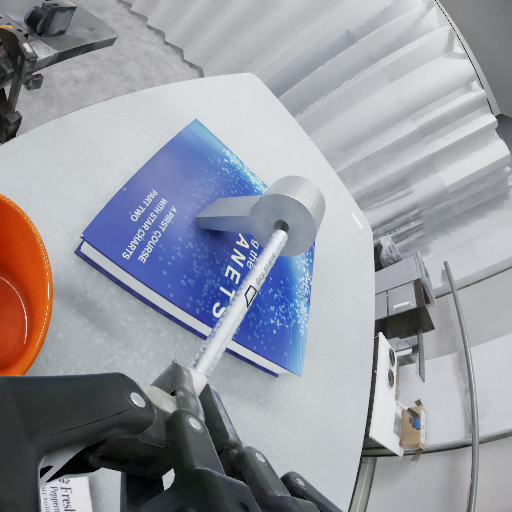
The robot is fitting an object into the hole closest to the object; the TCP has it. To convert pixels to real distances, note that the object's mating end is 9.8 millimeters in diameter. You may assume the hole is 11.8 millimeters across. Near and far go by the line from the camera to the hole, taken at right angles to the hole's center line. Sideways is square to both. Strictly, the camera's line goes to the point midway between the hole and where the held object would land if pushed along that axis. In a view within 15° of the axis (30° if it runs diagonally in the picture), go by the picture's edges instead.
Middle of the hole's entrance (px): (281, 227)
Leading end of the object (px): (280, 235)
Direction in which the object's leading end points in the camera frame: [0.42, -0.65, 0.64]
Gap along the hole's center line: 23.9 mm
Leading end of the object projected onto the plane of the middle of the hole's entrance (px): (291, 218)
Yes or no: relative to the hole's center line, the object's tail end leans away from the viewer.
Yes
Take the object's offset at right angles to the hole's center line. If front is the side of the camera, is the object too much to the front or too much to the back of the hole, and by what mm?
Too much to the front, 10.6 mm.
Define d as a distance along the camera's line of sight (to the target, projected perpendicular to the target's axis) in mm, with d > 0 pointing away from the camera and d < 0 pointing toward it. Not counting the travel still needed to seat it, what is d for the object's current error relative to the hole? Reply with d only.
-10.6
